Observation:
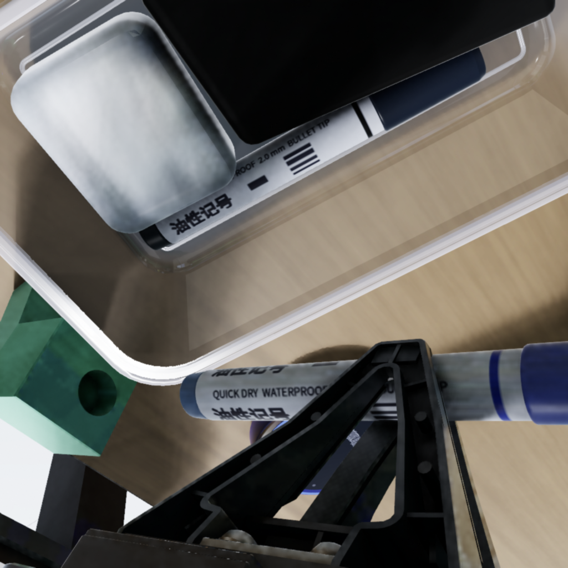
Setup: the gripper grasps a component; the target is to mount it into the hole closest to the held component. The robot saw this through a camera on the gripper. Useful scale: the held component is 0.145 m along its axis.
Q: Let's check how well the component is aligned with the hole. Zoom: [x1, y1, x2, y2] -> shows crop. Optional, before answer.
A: [30, 230, 360, 560]
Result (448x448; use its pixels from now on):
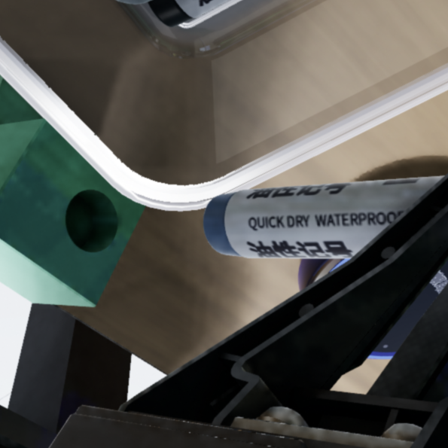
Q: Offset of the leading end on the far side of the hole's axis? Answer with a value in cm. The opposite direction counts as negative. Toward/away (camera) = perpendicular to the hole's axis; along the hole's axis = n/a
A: 0.37
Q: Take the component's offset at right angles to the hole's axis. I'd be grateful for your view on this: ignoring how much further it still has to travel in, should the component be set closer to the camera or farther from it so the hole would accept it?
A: closer
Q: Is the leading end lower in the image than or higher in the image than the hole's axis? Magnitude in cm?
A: 0.17 cm lower
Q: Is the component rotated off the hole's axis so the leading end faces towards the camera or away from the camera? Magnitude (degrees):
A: 0°
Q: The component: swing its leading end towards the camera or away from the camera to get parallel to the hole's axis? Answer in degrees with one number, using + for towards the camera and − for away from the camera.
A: 0
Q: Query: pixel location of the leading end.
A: (223, 224)
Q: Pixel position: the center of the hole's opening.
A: (92, 220)
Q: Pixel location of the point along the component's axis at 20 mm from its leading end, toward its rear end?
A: (287, 222)
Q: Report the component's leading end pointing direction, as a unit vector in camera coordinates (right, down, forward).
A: [-0.82, 0.13, 0.55]
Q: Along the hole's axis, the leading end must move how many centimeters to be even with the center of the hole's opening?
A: 4.43 cm
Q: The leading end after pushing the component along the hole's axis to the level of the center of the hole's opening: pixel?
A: (103, 227)
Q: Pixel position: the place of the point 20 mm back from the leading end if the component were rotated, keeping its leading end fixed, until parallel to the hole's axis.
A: (287, 223)
